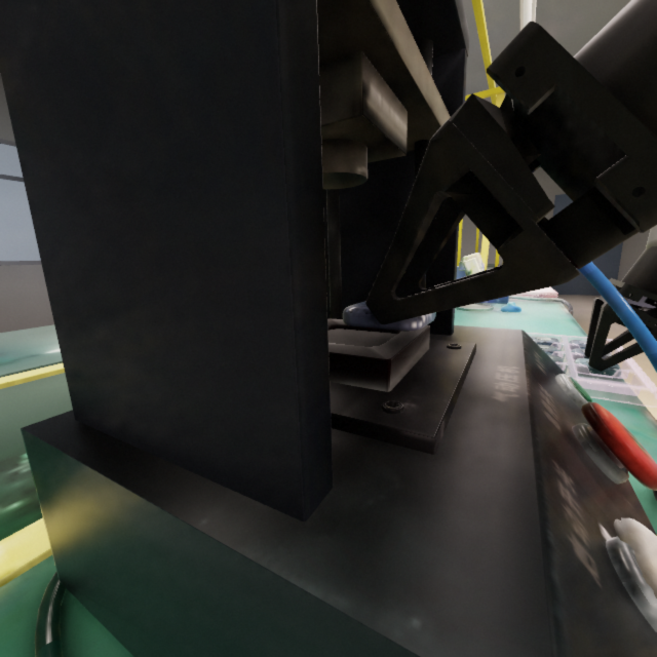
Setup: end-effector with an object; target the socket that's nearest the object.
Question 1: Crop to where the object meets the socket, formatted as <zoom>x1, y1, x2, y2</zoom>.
<zoom>260, 200, 550, 490</zoom>
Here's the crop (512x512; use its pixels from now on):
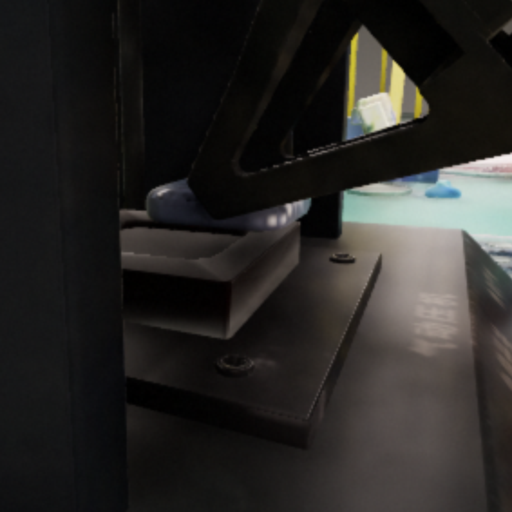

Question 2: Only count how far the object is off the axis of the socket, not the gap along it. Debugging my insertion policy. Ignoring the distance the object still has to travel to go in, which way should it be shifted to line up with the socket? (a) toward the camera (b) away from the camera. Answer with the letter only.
b

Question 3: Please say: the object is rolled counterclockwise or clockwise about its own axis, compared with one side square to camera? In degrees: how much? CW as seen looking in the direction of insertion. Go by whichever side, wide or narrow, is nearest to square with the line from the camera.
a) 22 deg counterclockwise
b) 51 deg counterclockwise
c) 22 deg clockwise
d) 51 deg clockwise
c

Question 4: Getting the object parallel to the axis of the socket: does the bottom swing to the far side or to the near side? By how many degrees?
0 deg

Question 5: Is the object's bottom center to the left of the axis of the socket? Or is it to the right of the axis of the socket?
right
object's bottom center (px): [227, 216]
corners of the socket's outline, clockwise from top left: [57, 244], [128, 217], [256, 227], [206, 261]
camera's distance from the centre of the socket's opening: 19.2 cm
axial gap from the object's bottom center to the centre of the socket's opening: 8 mm
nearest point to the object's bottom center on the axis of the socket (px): [160, 211]
